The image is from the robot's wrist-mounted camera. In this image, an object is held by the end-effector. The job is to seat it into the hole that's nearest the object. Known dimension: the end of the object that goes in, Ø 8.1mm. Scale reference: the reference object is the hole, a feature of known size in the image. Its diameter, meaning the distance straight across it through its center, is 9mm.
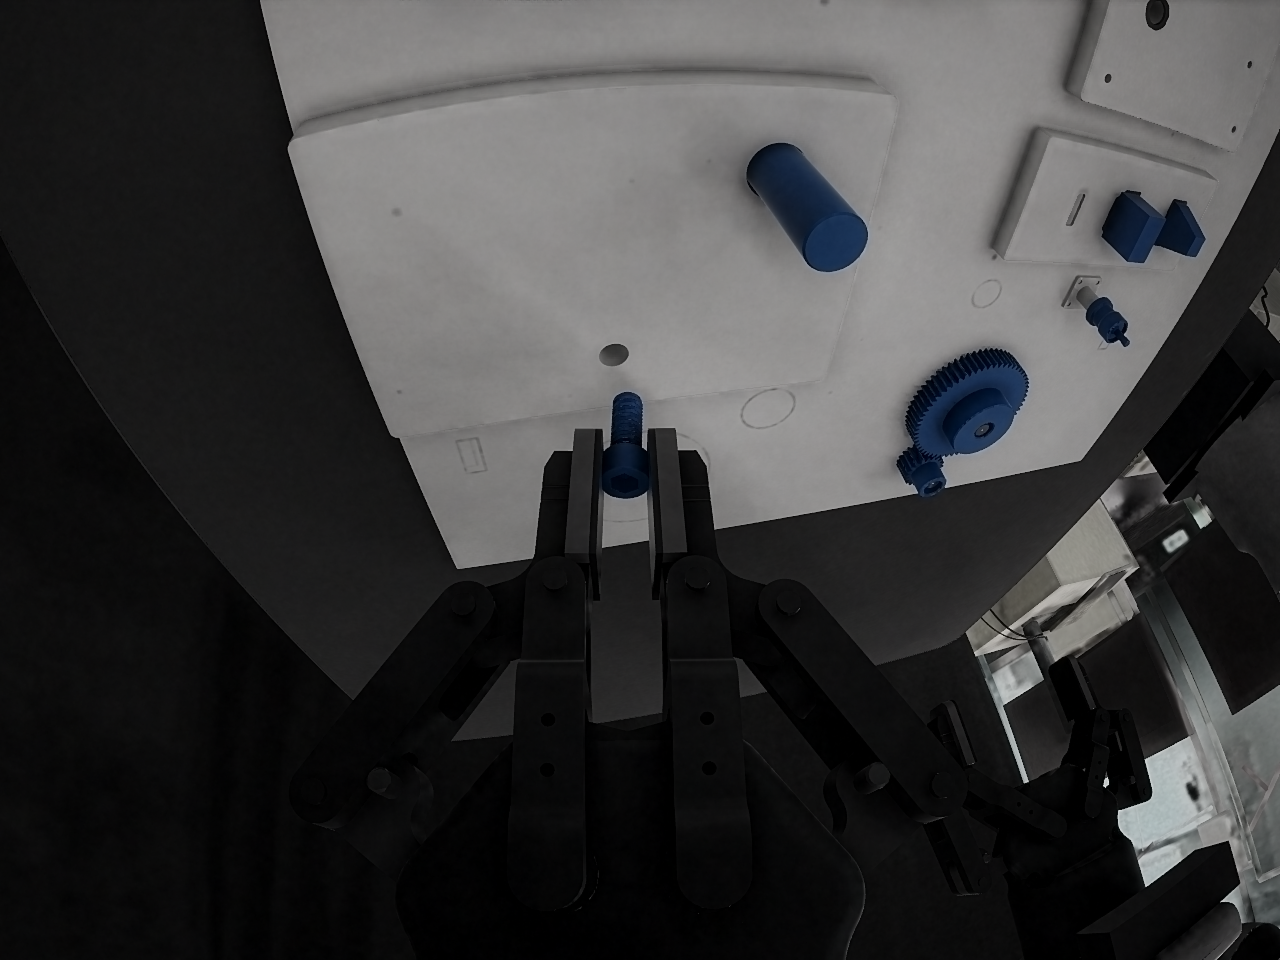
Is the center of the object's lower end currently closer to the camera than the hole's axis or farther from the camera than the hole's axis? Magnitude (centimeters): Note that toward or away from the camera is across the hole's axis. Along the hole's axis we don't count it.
0.42 cm closer
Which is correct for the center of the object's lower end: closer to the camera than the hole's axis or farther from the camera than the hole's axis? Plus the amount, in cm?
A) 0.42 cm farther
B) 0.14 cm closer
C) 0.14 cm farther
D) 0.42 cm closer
D
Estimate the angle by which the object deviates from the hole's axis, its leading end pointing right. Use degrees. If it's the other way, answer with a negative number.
11
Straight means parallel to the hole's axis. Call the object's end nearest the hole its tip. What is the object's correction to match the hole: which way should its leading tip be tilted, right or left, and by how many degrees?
Left, 11 degrees
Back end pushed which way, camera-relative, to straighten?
Away from the camera.
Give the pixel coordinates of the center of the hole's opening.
[613, 355]
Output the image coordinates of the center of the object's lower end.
[627, 402]
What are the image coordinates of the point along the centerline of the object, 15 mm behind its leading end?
[626, 443]
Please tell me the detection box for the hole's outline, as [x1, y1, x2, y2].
[599, 344, 628, 366]
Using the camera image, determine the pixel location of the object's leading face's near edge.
[625, 391]
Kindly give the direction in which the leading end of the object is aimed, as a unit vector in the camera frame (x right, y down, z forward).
[0.01, -0.78, 0.62]
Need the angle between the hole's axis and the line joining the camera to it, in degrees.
43
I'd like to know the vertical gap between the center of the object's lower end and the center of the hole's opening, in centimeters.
2.44
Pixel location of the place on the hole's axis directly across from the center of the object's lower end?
[628, 413]
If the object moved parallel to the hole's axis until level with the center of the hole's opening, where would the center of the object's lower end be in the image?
[613, 345]
